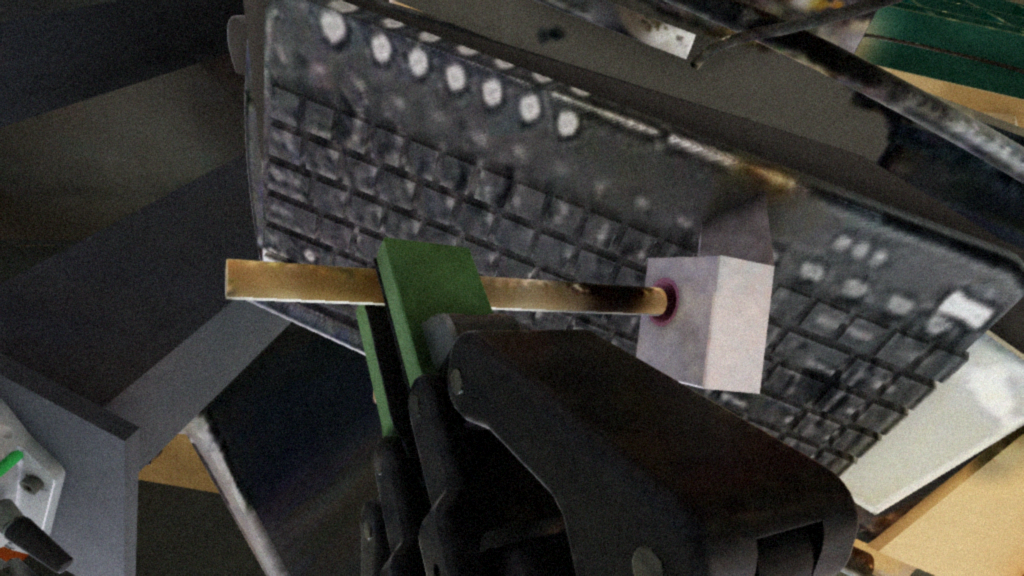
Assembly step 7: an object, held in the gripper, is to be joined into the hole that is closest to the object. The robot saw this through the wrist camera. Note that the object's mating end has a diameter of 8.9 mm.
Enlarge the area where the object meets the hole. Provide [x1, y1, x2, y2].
[520, 220, 700, 400]
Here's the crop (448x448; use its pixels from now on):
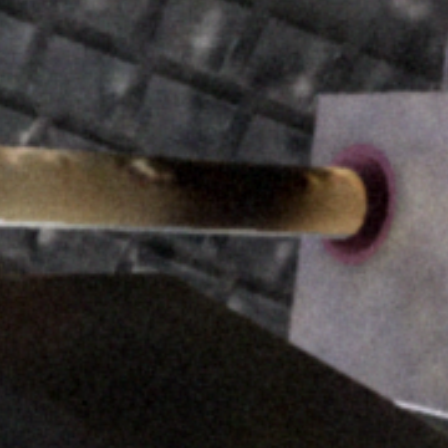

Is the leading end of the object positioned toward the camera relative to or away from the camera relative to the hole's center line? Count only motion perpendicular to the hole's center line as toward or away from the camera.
toward

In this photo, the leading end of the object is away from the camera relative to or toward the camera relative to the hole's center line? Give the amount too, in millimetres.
toward, 2.9 mm
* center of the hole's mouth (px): (355,203)
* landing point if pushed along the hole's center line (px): (368,207)
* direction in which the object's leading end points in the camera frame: [0.87, 0.05, 0.48]

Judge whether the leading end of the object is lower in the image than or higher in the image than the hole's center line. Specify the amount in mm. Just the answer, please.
lower, 0.2 mm

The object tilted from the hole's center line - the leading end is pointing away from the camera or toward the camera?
away

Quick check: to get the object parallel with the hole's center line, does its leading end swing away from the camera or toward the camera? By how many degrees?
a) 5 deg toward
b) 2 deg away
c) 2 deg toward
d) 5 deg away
a
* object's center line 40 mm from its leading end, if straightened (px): (66,159)

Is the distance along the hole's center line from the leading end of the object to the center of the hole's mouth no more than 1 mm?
no

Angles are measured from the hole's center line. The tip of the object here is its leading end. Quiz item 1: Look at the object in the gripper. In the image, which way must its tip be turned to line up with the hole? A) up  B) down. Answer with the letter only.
B

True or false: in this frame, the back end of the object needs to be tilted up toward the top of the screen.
True
